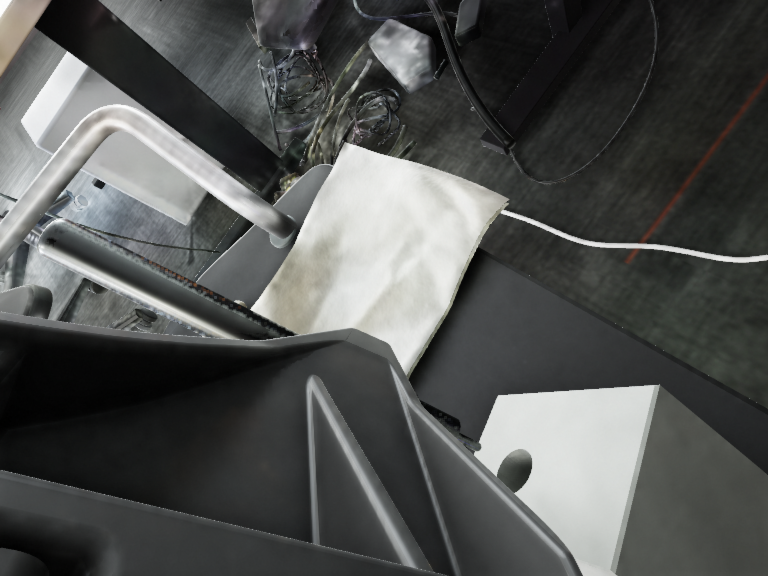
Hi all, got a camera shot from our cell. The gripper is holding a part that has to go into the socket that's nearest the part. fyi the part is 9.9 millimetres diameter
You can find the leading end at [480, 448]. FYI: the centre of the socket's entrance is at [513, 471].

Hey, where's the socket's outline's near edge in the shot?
[527, 480]

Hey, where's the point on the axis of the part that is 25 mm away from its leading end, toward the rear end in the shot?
[396, 406]

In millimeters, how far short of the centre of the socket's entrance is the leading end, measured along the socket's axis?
12.6 mm

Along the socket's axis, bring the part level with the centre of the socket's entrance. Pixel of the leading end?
[516, 473]

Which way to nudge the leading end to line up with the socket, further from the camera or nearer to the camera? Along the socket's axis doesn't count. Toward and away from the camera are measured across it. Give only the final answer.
Further

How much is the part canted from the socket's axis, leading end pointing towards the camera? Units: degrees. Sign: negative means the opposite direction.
0

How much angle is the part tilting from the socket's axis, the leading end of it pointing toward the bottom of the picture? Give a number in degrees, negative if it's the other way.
-8

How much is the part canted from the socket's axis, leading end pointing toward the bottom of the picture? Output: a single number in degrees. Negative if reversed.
-8
